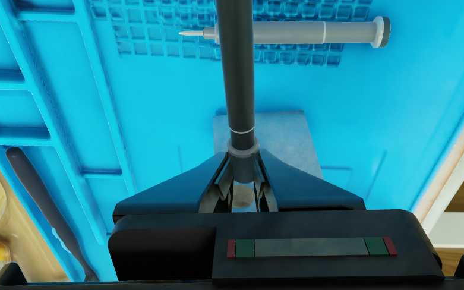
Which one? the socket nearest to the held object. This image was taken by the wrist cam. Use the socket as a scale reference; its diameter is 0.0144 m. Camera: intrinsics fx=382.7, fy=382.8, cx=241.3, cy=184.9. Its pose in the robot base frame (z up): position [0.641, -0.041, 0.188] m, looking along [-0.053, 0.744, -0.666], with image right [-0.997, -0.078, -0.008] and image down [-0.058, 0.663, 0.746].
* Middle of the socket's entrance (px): (239, 196)
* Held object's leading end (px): (244, 172)
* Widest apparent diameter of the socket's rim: 30 px
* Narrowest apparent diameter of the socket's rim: 23 px
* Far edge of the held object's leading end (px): (244, 161)
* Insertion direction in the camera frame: [0.03, 0.67, 0.75]
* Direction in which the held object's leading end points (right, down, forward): [0.05, 0.60, 0.80]
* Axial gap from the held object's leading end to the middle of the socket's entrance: 0.0182 m
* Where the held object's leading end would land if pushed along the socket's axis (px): (245, 199)
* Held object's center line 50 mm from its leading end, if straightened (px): (241, 71)
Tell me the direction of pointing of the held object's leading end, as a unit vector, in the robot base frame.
[-0.12, 0.99, -0.09]
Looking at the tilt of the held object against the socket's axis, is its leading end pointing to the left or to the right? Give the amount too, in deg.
Right, 1 degree
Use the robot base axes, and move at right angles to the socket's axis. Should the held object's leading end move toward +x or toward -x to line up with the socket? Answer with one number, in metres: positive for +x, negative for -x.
0.0029
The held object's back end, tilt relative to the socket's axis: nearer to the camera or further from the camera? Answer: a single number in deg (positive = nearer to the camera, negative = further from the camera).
5
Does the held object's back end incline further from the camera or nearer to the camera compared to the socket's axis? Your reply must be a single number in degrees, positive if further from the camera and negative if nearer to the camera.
-5
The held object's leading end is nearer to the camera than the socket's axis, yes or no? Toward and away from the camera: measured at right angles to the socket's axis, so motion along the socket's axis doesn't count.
Yes
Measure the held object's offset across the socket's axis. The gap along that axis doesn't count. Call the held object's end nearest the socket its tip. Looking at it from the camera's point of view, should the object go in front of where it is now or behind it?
behind
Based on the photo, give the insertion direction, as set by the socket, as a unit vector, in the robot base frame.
[-0.11, 0.99, 0.00]
